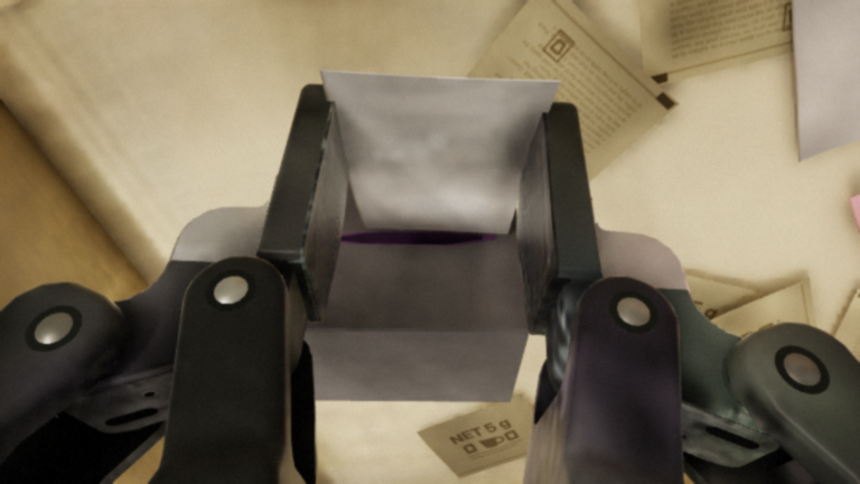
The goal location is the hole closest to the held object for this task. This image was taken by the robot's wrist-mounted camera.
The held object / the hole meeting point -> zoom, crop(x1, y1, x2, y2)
crop(320, 0, 650, 330)
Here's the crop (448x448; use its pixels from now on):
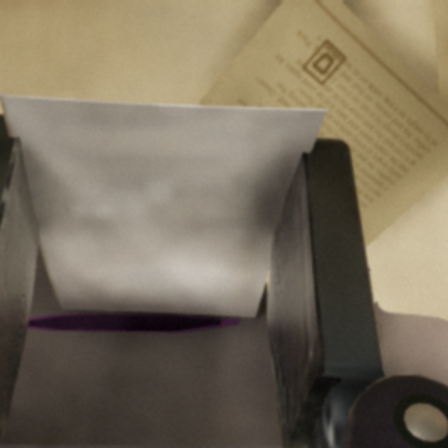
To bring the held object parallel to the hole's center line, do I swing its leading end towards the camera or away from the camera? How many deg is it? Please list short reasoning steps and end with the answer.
If it were straight, the held object would be seen about 38° from end-on
It's seen about 24° from end-on
Its tail end leans 38 - 24 = 14° towards the camera, so its leading end points away from the camera
Answer: towards, 14°
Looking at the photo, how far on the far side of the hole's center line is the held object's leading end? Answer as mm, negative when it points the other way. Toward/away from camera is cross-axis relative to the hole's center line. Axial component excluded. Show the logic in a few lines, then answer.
Leading end at (157, 313), hole at (120, 322)
Gap along the axis ≈ 1.0 mm
Pushed straight in, it lands at (157, 316)
Its miss has a component of 4.0 px away from the camera
Scale that way ≈ 4.06 px/mm
Offset = 4.0 / 4.06 = 1.0 mm
Answer: 1.0
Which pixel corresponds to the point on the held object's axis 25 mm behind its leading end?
(157, 248)
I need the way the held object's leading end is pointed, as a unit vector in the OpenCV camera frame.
[0.01, 0.39, 0.92]
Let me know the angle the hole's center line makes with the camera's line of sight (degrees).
38°
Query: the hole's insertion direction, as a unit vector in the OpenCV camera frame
[0.03, 0.60, 0.80]
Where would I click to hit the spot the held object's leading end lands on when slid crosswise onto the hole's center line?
(120, 319)
